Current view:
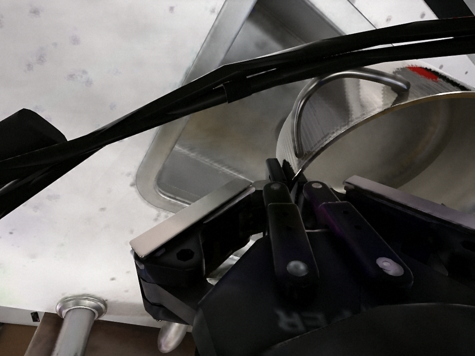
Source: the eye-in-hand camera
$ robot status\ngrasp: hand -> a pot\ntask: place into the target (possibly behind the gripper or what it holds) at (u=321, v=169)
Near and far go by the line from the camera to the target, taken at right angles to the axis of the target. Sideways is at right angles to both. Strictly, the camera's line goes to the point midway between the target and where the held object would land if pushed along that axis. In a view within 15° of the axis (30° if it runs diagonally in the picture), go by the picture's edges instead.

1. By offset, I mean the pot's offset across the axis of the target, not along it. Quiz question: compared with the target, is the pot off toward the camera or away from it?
Toward it
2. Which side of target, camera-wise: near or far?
Near.
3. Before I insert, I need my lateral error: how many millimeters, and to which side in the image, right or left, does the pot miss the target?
34.9 mm, right
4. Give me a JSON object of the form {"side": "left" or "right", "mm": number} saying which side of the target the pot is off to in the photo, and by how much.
{"side": "right", "mm": 34.9}
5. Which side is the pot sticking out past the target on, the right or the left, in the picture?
right
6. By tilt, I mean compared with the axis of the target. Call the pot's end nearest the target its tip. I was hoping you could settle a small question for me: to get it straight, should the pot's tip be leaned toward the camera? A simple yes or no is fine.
No
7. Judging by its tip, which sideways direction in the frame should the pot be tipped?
Left
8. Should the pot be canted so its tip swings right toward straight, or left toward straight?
Left
